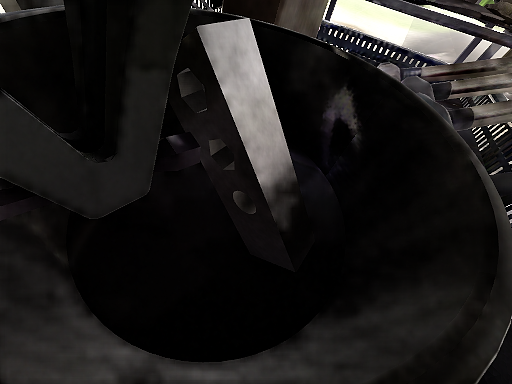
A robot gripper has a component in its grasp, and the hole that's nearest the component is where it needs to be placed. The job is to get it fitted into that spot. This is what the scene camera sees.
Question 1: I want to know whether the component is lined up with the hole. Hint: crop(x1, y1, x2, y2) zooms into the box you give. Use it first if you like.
crop(130, 70, 270, 210)
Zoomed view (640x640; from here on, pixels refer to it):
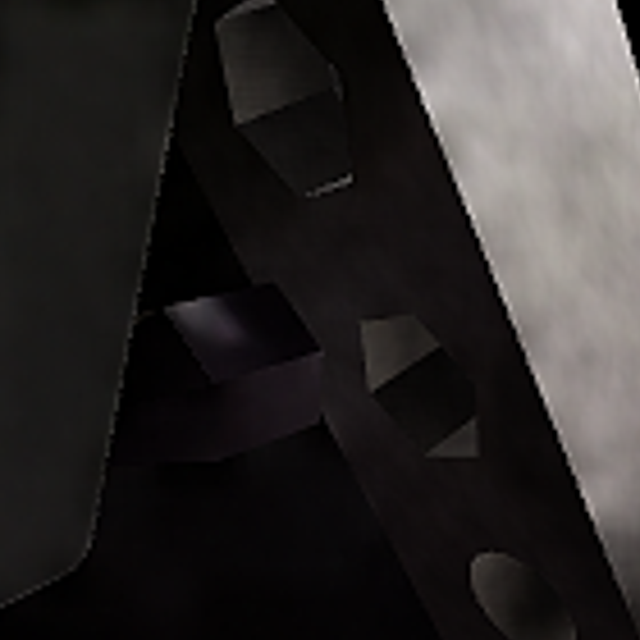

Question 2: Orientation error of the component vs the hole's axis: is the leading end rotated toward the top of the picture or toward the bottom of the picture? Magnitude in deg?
11° down

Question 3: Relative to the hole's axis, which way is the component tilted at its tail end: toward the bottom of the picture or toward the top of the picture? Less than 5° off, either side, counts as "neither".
up

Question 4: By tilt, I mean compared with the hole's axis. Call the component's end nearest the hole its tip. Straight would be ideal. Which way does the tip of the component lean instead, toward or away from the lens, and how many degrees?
Away from the lens, 6°

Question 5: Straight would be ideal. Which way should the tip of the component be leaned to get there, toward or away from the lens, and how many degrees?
Toward the lens, 6°

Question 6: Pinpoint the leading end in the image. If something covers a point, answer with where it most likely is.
(274, 357)

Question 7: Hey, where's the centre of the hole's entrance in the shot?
(419, 389)

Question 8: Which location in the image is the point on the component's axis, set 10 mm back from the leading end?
(152, 394)

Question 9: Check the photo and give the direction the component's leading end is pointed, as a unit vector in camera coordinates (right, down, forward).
[0.60, -0.40, 0.69]

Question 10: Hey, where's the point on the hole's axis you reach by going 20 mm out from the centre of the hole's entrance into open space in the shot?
(227, 523)

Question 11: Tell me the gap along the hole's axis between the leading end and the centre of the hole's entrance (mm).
9.5

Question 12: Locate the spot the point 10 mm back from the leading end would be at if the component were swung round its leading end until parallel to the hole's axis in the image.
(162, 423)

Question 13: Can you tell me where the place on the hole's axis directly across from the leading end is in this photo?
(336, 447)

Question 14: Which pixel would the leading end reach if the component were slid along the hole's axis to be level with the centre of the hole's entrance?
(365, 303)

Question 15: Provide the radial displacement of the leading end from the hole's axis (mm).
8.0
